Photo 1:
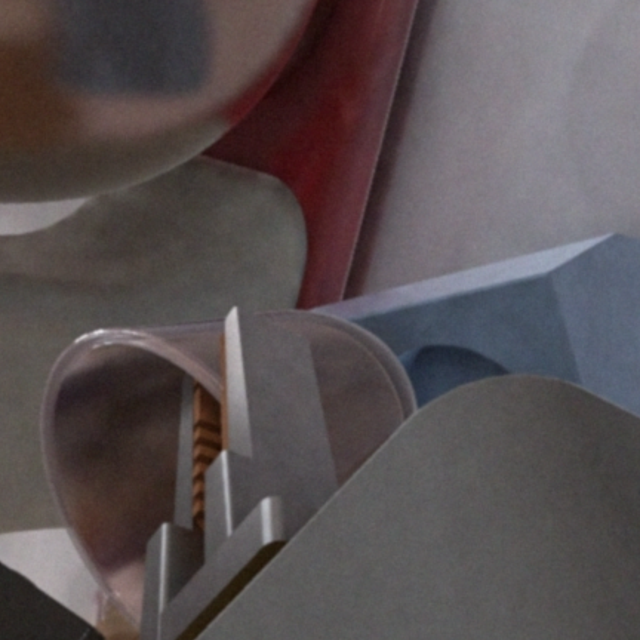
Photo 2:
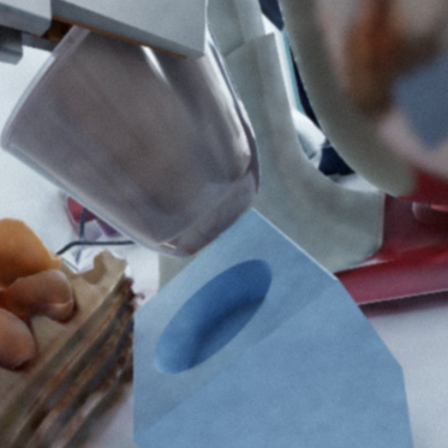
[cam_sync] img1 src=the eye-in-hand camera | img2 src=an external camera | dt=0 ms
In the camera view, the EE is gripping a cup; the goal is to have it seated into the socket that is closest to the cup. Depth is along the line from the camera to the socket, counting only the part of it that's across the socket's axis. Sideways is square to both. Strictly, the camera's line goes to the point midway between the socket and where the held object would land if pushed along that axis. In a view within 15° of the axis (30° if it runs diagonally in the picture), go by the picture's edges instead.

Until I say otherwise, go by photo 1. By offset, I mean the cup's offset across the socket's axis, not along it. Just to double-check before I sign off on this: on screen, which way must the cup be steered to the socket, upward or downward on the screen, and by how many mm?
Downward, 25.1 mm
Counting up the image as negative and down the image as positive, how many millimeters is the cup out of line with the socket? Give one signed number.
-25.1 mm
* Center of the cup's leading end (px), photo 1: (350, 398)
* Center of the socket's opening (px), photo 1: (457, 447)
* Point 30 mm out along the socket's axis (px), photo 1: (392, 498)
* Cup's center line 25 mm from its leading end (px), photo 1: (283, 437)
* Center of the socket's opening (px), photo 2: (208, 314)
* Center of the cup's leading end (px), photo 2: (215, 219)
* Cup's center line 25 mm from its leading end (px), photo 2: (167, 160)
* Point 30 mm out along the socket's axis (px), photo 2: (152, 255)
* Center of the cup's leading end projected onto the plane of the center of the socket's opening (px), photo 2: (252, 264)
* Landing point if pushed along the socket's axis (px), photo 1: (401, 367)
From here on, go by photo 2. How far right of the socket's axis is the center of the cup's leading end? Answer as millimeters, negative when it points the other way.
24.0
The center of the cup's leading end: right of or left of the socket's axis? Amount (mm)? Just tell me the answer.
24.0 mm right
